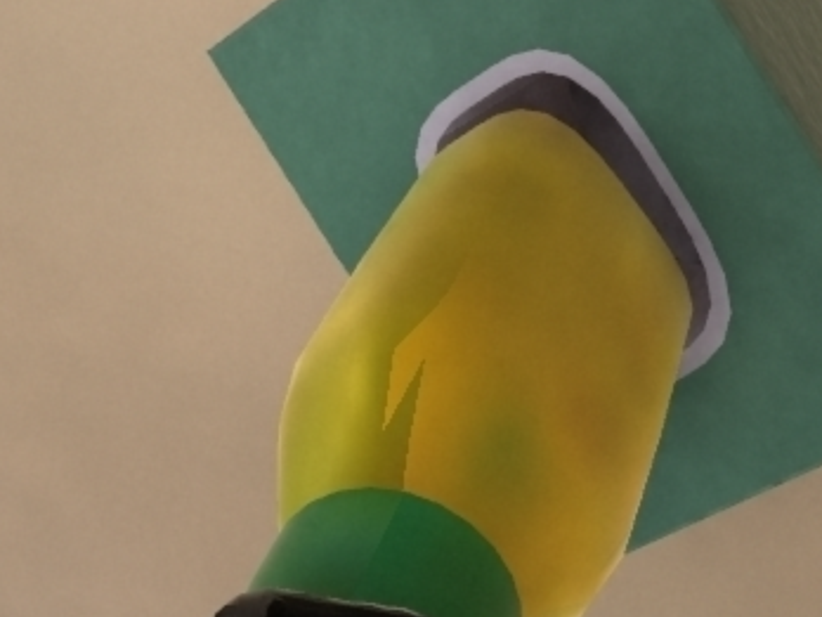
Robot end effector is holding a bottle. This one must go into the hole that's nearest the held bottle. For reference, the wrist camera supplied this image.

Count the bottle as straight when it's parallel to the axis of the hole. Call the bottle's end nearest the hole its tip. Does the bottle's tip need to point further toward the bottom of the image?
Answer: Yes
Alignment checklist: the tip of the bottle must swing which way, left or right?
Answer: right
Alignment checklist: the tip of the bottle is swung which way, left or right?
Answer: left
